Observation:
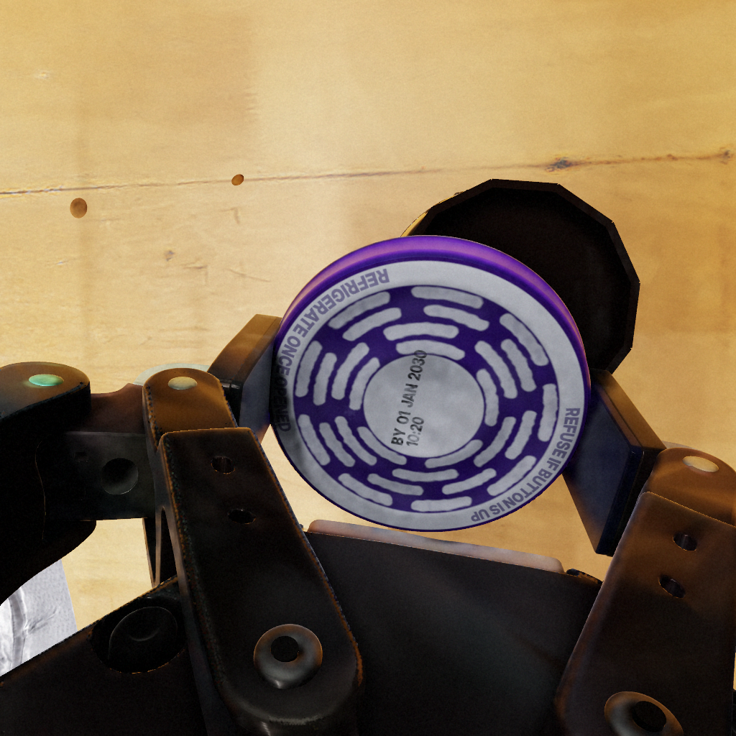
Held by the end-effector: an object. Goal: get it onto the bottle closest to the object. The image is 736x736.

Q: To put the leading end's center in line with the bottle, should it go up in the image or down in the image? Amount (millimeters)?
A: up, 18.7 mm
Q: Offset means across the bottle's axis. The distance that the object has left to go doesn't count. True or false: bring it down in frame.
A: False
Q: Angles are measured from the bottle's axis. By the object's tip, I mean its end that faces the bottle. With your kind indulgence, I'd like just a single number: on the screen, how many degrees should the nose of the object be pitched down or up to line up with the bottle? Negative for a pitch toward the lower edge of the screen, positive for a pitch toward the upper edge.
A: -24°
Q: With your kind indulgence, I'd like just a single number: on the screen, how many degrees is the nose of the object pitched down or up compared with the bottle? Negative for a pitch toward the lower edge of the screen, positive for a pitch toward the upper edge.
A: +24°
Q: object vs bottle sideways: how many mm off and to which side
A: 20.3 mm, left
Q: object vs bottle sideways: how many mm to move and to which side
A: 20.3 mm, right
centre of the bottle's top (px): (511, 303)
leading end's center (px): (424, 388)
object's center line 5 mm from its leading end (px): (423, 400)
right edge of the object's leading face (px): (585, 390)
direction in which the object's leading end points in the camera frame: [0.11, -0.46, 0.88]
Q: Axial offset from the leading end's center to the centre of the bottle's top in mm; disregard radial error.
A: Unclear when looking along the axis: about 9 to 26 mm. A side view would settle it.
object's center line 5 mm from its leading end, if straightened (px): (423, 390)
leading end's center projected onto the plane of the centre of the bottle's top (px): (425, 381)
